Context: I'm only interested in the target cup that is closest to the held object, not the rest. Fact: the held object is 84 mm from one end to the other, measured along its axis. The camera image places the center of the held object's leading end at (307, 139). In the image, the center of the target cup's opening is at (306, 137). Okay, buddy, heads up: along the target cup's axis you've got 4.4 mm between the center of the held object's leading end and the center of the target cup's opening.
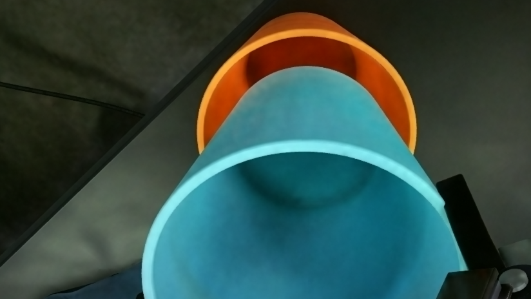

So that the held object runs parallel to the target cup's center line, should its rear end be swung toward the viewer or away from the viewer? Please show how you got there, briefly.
Leading end at (307, 139)
50 mm back along its center line: (305, 215)
If it were straight, that would be at (312, 208)
The difference has a component of 6.6 px away from the viewer
At about 3.11 px/mm, that's 6.6 / 3.11 = 2.1 mm
Its rear end leans asin(2.1 / 50) = 2° that way, so its leading end points toward the viewer
=> Toward
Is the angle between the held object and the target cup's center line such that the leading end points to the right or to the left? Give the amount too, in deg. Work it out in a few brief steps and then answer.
Leading end at (307, 139)
50 mm back along its center line: (305, 215)
If it were straight, that would be at (312, 208)
The difference has a component of 7.2 px to the left
At about 3.53 px/mm, that's 7.2 / 3.53 = 2.0 mm
Its rear end leans asin(2.0 / 50) = 2° that way, so its leading end points to the right
=> 2° right
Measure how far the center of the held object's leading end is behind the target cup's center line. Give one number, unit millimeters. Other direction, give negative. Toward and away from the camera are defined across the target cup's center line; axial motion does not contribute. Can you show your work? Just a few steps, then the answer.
Leading end at (307, 139), target cup at (306, 137)
Gap along the axis ≈ 4.4 mm
Pushed straight in, it lands at (306, 135)
Its miss has a component of 2.6 px toward the viewer
Scale that way ≈ 2.58 px/mm
Offset = 2.6 / 2.58 = 1.0 mm
=> -1.0
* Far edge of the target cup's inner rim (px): (313, 227)
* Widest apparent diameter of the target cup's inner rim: 206 px
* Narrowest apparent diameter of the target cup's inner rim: 189 px
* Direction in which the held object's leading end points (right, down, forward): [0.04, -0.44, 0.90]
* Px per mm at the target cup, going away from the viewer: 2.6
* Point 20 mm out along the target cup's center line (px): (308, 160)
